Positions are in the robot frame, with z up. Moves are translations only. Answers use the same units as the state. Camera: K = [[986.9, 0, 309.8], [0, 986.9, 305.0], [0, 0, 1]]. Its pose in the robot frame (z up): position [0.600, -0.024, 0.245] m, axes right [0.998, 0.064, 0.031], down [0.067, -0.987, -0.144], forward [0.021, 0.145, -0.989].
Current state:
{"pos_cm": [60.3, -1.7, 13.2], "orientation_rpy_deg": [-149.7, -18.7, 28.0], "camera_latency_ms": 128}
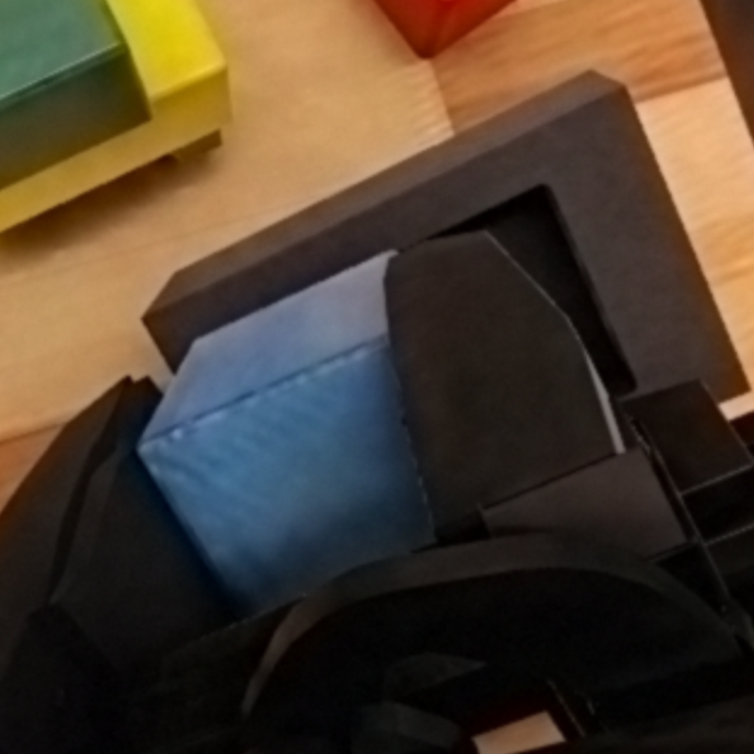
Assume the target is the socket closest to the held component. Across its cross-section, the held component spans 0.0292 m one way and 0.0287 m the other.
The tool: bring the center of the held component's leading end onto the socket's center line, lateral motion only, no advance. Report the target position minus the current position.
[1.9, 0.1, 0.2]
